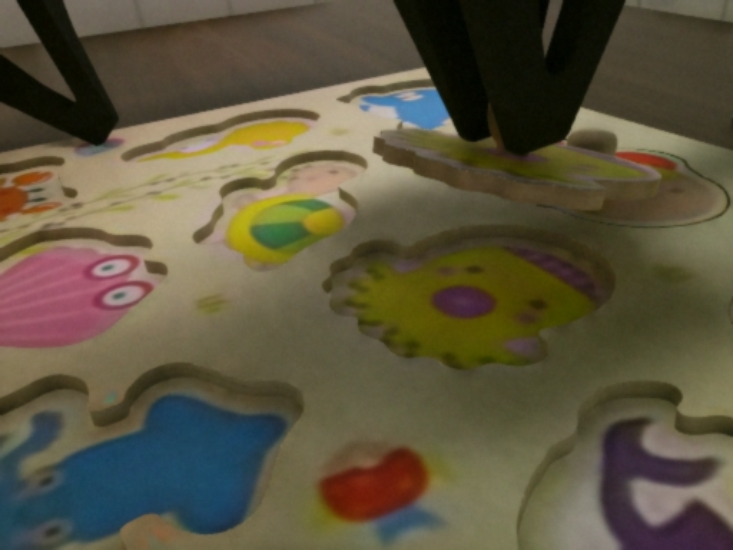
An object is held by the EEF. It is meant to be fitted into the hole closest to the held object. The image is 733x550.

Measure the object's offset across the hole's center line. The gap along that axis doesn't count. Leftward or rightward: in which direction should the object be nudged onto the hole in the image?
Leftward

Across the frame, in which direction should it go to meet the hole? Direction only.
left

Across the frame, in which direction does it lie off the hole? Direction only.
right

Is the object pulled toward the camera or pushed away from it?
pushed

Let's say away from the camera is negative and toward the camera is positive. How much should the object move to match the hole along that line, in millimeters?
+13.9 mm

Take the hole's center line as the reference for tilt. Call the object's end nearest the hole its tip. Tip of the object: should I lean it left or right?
Right.

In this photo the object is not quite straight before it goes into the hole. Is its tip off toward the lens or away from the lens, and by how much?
Toward the lens, 10°

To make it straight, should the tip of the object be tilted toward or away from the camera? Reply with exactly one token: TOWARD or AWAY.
AWAY

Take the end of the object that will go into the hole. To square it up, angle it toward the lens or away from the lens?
Away from the lens
